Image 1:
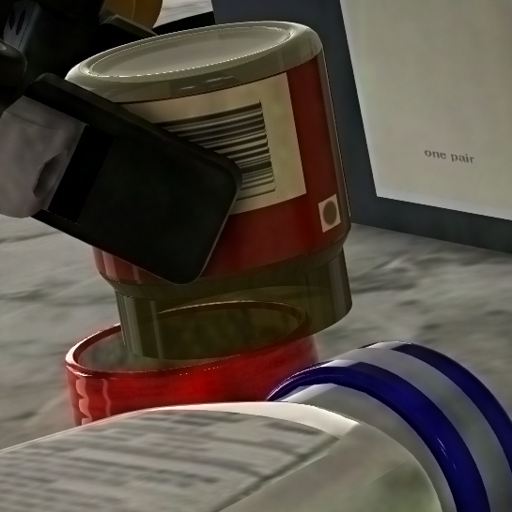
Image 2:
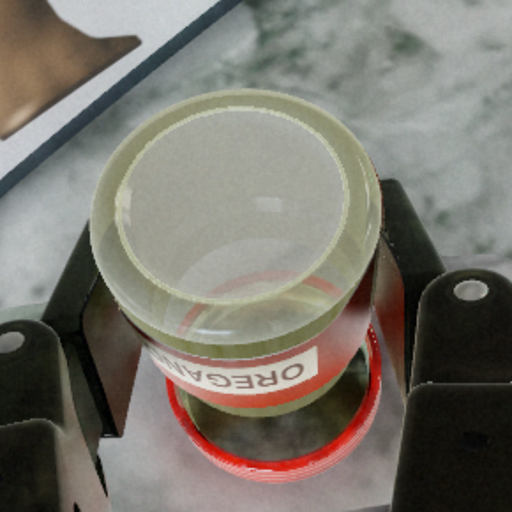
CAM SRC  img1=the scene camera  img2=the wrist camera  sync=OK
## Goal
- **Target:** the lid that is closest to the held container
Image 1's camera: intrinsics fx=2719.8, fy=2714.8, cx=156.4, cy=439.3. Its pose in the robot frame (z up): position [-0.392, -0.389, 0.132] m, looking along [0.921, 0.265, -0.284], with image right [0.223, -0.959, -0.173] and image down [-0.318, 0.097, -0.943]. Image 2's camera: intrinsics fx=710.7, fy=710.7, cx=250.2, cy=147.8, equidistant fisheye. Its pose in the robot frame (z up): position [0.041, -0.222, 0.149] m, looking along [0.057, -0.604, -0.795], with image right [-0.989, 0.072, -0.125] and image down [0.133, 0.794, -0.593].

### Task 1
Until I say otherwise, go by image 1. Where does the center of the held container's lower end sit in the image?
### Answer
(237, 322)
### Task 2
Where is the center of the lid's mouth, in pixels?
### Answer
(187, 335)
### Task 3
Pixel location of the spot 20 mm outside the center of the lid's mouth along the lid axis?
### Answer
(167, 225)
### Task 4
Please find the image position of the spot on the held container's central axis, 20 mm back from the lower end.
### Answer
(217, 211)
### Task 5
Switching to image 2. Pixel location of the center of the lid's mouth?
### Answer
(271, 364)
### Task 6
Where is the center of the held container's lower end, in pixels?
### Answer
(260, 323)
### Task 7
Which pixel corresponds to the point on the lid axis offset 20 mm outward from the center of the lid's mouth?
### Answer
(260, 327)
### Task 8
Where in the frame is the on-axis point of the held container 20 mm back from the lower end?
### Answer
(249, 280)
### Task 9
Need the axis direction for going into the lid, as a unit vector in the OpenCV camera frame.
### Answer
[0.13, 0.59, 0.80]
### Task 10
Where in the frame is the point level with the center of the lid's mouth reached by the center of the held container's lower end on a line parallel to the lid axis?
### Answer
(260, 324)
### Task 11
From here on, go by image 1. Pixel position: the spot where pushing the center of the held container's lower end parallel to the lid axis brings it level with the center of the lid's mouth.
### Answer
(238, 327)
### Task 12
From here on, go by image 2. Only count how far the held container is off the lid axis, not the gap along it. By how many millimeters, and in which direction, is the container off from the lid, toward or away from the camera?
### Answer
9.1 mm away from the camera
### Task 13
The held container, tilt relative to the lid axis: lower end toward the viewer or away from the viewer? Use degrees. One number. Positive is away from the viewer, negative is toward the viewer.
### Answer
0
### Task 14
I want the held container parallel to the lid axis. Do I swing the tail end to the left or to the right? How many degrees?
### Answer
1° left
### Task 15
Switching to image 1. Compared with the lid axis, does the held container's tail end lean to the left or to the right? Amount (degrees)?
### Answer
1° left
